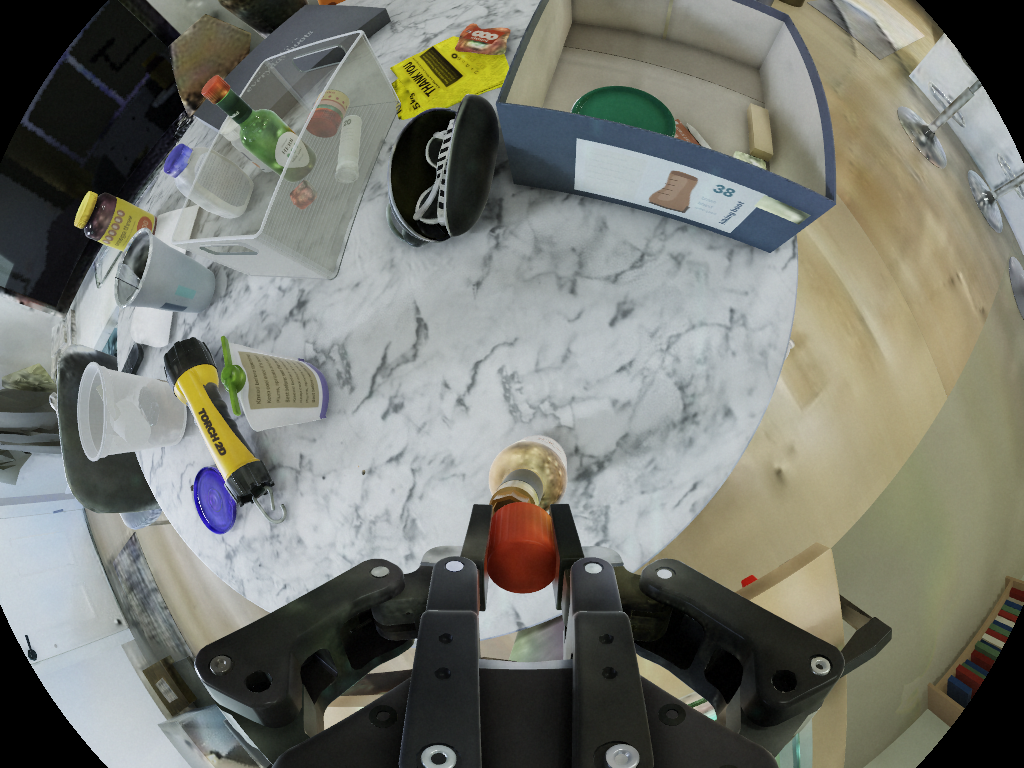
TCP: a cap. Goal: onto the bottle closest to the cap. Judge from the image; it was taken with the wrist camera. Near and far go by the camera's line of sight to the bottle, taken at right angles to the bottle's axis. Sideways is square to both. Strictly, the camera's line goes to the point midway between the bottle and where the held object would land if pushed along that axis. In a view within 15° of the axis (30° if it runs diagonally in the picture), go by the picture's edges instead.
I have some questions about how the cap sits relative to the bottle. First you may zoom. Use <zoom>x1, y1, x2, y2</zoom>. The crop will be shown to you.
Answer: <zoom>470, 480, 610, 620</zoom>
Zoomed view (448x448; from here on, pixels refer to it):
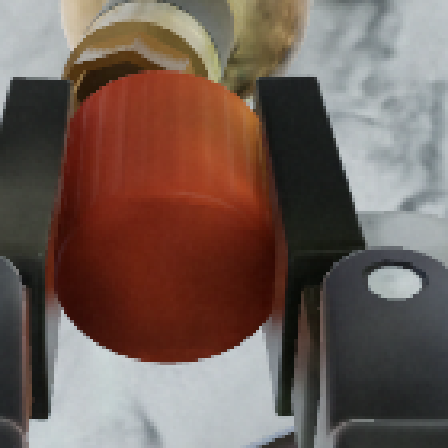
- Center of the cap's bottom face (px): (166, 159)
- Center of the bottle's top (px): (123, 122)
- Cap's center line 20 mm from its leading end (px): (165, 264)
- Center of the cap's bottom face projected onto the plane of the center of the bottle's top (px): (180, 120)

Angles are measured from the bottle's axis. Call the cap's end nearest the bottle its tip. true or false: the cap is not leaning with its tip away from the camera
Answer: true

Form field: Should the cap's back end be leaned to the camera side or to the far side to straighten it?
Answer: The back end should be leaned 11° to the camera side.

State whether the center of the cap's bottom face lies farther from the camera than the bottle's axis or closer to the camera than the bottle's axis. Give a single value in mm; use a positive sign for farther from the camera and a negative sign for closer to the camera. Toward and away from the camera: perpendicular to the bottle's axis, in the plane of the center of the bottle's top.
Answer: -3.0

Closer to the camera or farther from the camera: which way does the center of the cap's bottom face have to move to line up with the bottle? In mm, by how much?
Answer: Farther, 3.0 mm
